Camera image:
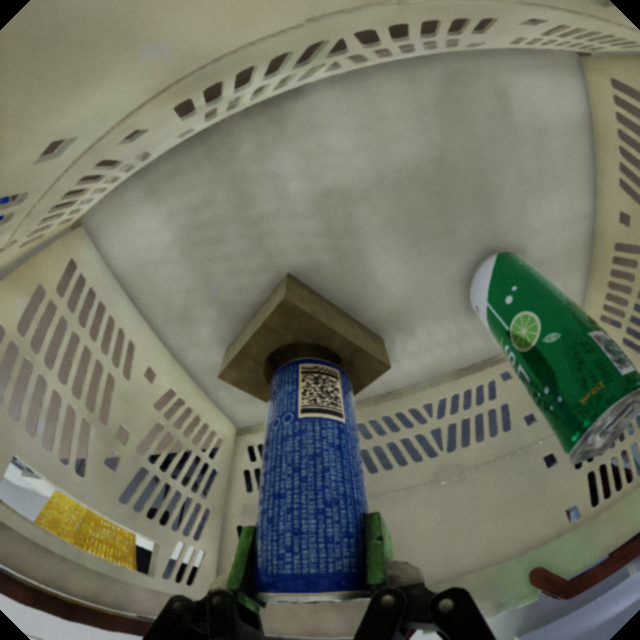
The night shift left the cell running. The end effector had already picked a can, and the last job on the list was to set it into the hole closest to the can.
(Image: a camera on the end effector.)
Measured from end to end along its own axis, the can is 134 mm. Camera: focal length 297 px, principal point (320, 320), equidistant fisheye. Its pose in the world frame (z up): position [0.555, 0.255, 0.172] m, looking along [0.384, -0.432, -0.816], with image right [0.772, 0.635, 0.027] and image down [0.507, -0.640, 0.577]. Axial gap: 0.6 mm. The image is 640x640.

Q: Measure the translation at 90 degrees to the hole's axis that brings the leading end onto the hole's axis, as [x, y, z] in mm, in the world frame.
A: [-8.3, 3.9, 0.0]

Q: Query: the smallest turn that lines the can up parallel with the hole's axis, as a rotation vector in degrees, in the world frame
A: [1, 0, 0]

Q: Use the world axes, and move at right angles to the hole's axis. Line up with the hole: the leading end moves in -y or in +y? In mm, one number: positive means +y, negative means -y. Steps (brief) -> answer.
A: Move right ≈ -4.2 mm, along [0.79, 0.61, 0.00]
Move away from the camera ≈ -8.2 mm, along [0.61, -0.79, 0.00]
y: -4.2 × 0.61 + -8.2 × -0.79 = 3.9 mm
Answer: 3.9

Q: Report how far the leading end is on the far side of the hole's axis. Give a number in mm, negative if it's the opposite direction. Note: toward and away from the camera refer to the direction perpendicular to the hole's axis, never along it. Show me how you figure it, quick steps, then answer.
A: Leading end at (310, 382), hole at (304, 373)
Gap along the axis ≈ 0.6 mm
Pushed straight in, it lands at (310, 382)
Its miss has a component of 8.6 px away from the camera
Scale that way ≈ 1.05 px/mm
Offset = 8.6 / 1.05 = 8.2 mm
Answer: 8.2

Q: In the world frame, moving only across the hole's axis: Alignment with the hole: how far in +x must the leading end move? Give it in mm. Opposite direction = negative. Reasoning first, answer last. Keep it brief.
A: Move right ≈ -4.2 mm, along [0.79, 0.61, 0.00]
Move away from the camera ≈ -8.2 mm, along [0.61, -0.79, 0.00]
x: -4.2 × 0.79 + -8.2 × 0.61 = -8.3 mm
Answer: -8.3

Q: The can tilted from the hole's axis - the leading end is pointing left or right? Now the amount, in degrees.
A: 0°

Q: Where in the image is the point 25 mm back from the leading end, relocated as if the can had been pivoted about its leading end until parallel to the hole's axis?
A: (311, 413)

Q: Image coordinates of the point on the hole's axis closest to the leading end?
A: (304, 374)
